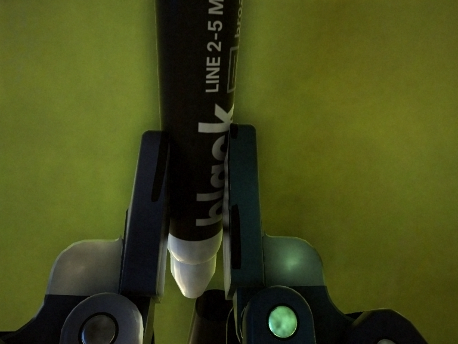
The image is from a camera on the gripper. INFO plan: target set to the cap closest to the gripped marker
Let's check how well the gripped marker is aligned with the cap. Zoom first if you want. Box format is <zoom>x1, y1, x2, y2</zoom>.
<zoom>90, 124, 310, 344</zoom>
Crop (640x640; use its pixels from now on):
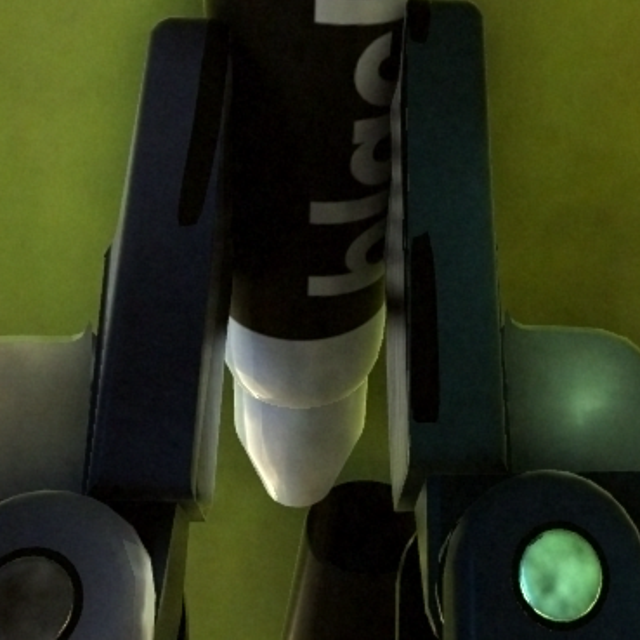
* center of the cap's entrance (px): (368, 526)
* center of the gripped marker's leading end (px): (298, 478)
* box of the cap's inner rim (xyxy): [307, 482, 430, 576]
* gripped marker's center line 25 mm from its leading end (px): (302, 310)
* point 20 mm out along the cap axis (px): (386, 385)
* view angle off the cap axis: 46°
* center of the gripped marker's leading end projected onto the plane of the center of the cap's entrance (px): (295, 512)
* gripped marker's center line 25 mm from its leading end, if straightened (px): (315, 292)
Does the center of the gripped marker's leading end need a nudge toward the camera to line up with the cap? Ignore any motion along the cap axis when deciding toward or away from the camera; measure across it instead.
yes
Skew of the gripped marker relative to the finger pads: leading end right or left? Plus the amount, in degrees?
1° right
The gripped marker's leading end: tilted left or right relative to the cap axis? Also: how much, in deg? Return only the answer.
2° right
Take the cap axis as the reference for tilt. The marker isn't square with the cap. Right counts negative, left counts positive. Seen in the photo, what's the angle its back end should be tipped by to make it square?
-2°
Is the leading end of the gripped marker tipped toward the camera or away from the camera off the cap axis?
away
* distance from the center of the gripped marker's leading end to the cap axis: 8.8 mm
